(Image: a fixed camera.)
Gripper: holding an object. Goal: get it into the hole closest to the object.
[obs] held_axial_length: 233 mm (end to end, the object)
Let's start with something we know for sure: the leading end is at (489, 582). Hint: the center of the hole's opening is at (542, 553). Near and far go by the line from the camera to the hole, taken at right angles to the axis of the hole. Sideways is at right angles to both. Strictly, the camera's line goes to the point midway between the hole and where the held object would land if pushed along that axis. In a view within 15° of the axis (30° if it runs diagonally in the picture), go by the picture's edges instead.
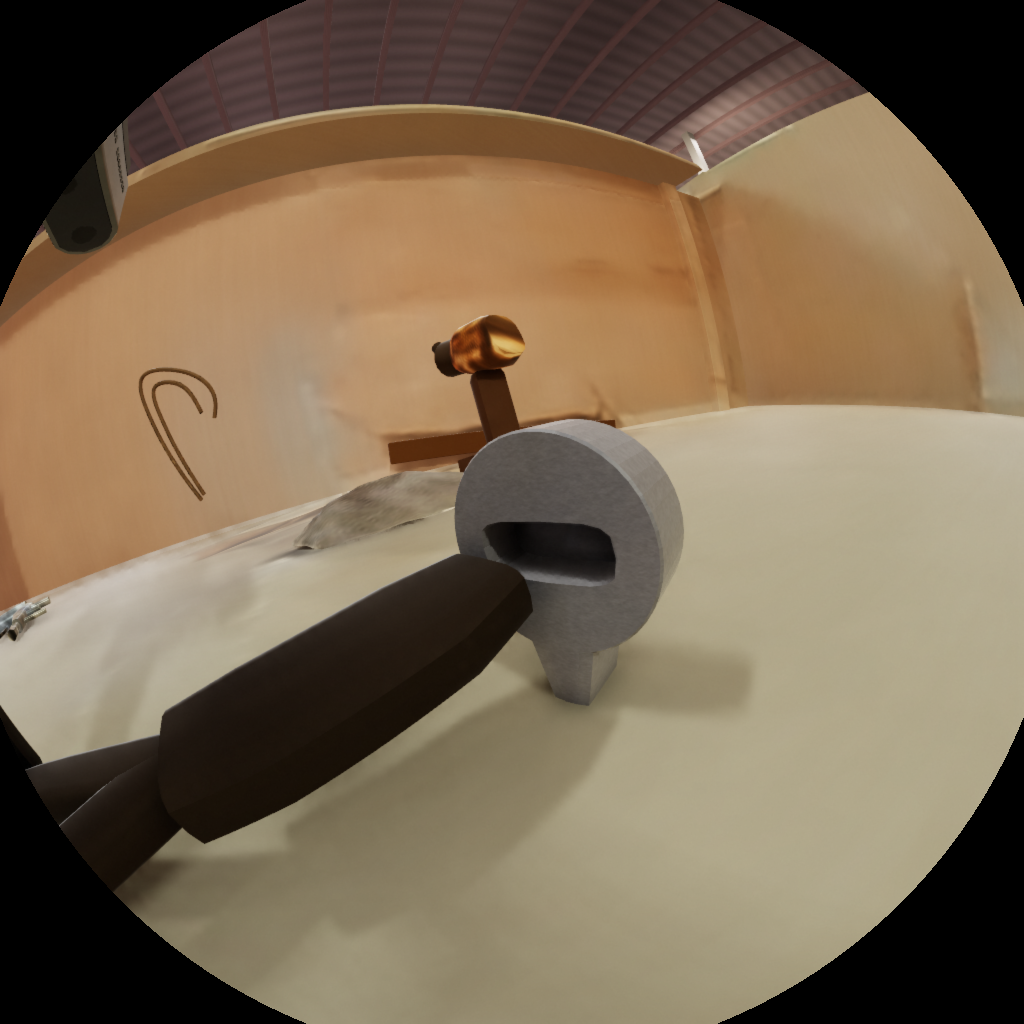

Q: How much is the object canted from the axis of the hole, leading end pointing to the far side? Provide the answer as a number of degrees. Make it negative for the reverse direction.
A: -8
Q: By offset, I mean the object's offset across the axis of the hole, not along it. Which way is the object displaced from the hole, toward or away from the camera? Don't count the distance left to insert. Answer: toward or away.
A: away
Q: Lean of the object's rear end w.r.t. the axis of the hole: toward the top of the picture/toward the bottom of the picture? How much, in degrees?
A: 0°
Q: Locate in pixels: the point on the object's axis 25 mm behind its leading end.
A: (405, 638)
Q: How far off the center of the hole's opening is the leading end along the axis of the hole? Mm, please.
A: 4.2 mm
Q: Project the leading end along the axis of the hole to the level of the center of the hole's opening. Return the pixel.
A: (499, 574)
